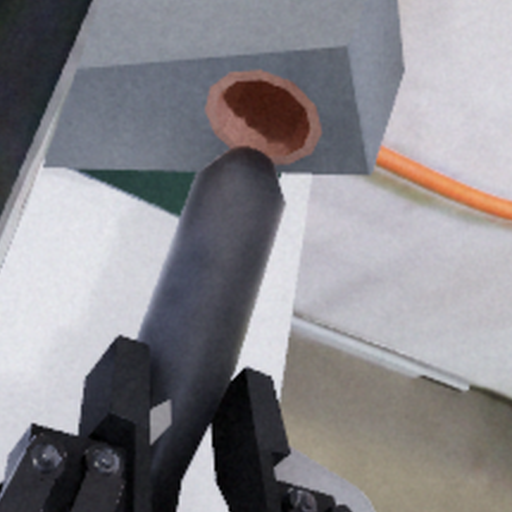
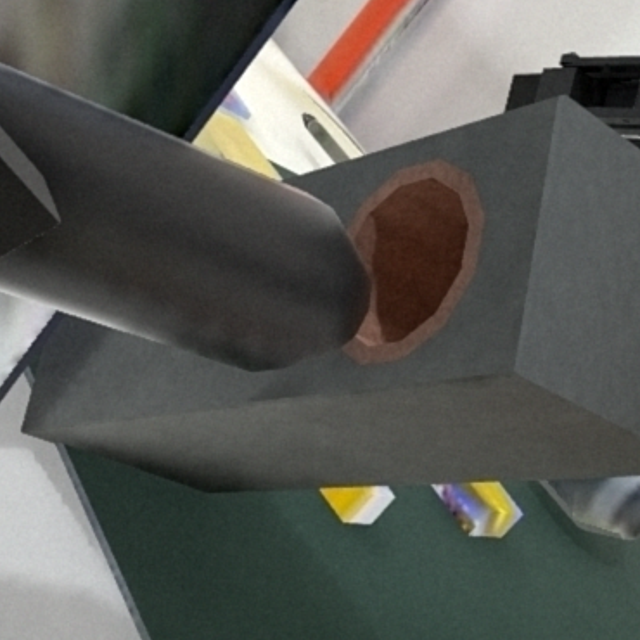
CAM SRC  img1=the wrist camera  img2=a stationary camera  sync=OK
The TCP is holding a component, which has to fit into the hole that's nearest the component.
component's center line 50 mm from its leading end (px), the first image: [189, 342]
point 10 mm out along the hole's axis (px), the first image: [248, 148]
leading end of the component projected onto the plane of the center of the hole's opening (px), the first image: [257, 146]
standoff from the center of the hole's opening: 6.9 mm
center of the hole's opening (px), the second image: [400, 261]
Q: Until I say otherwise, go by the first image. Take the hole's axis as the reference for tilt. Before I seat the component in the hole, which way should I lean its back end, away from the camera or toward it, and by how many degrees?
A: Toward the camera, by 4 degrees.
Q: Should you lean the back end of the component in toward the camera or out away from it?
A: toward
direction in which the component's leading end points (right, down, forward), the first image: [0.31, -0.85, 0.42]
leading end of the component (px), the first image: [248, 164]
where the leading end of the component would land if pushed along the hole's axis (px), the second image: [371, 321]
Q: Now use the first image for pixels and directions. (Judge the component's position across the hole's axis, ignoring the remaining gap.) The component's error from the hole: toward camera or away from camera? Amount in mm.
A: Away from camera, 8.9 mm.
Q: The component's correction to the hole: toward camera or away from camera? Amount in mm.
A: Toward camera, 8.9 mm.
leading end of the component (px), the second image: [334, 302]
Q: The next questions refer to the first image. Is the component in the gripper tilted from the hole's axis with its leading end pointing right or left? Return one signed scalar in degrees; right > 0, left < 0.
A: -5
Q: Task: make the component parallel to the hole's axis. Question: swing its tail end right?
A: no
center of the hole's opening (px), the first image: [261, 120]
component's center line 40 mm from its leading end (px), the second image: [78, 208]
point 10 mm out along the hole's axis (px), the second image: [347, 232]
